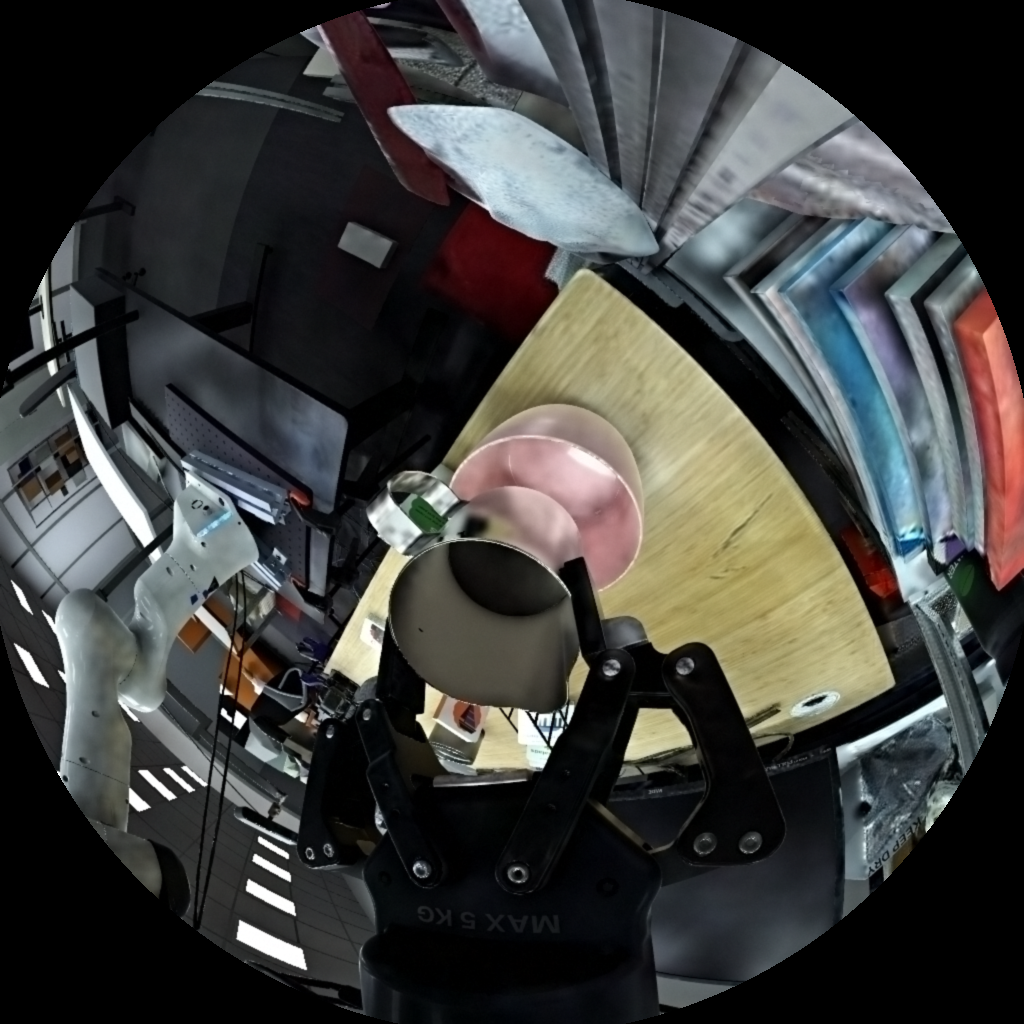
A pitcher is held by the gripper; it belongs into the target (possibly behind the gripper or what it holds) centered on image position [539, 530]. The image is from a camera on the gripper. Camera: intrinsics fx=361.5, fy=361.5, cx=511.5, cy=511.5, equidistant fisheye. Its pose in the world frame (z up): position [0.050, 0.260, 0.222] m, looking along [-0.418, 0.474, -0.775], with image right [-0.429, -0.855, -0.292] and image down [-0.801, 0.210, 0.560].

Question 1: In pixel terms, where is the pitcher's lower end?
(513, 555)
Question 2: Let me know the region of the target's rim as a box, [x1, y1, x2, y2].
[449, 438, 639, 597]
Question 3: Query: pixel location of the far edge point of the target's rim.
(513, 588)
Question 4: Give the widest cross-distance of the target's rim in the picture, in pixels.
196 px
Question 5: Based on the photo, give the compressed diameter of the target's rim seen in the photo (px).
152 px
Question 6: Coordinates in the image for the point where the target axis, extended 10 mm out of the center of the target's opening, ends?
(535, 540)
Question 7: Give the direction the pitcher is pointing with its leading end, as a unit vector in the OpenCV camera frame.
[0.14, -0.21, 0.97]
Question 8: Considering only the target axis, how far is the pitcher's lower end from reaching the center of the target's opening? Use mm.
30 mm
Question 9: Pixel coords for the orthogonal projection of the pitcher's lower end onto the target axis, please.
(527, 562)
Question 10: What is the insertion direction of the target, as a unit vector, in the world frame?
[0.00, 0.00, -1.00]
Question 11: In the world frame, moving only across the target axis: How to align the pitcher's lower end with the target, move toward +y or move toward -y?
-y
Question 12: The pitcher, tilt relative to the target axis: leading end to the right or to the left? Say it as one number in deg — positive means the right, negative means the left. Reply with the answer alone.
-1
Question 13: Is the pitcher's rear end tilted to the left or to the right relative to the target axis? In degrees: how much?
right, 1 degree
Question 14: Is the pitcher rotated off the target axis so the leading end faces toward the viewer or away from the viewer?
away
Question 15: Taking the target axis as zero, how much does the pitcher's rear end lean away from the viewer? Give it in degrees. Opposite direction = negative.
-25
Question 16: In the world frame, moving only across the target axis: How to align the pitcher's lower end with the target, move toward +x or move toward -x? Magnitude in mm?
-x, 6 mm
